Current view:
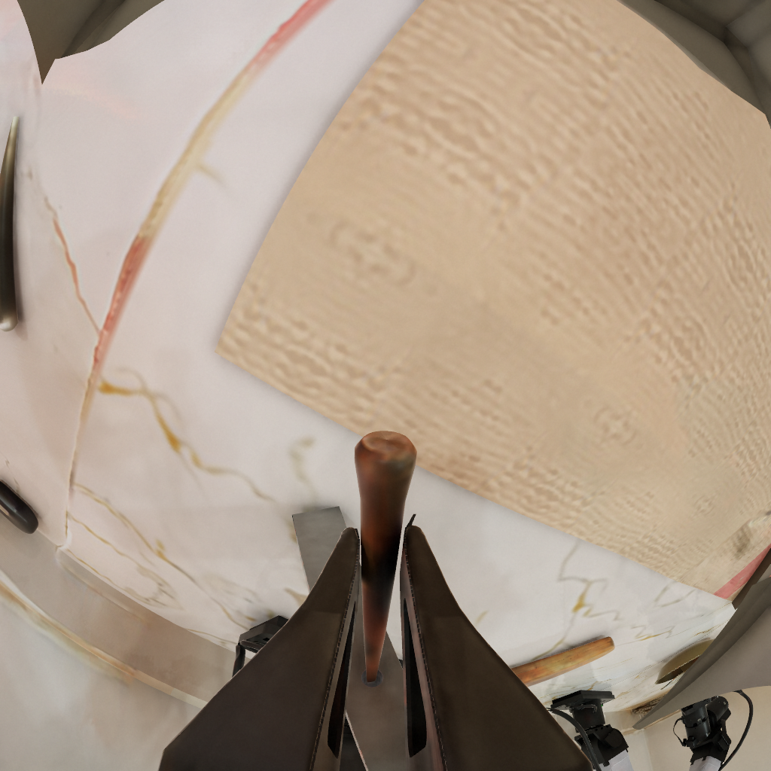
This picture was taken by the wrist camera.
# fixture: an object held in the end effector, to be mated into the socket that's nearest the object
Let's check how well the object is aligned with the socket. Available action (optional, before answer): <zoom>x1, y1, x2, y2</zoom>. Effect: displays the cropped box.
<zoom>320, 630, 420, 730</zoom>
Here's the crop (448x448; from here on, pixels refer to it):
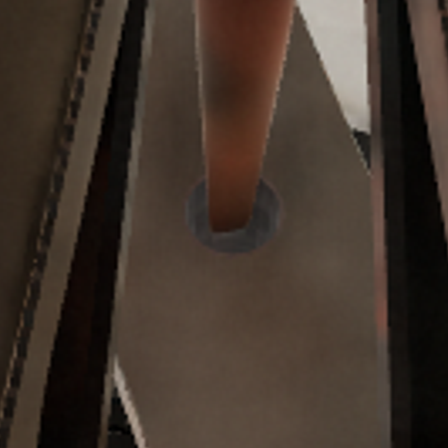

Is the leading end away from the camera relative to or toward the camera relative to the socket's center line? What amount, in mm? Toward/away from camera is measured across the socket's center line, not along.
Toward, 2.2 mm

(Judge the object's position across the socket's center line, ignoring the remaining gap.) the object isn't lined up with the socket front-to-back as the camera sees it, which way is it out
forward, toward the camera

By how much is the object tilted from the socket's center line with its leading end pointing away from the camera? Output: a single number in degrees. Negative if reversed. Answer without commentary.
-12

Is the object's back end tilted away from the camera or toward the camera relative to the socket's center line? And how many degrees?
Away, 12°

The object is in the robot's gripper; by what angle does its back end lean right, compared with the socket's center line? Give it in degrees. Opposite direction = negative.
0
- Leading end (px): (229, 229)
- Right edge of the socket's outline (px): (280, 214)
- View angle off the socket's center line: 16°
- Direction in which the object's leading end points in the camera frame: [-0.06, 0.95, 0.30]
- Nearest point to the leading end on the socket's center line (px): (233, 208)
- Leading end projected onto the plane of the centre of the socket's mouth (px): (229, 233)
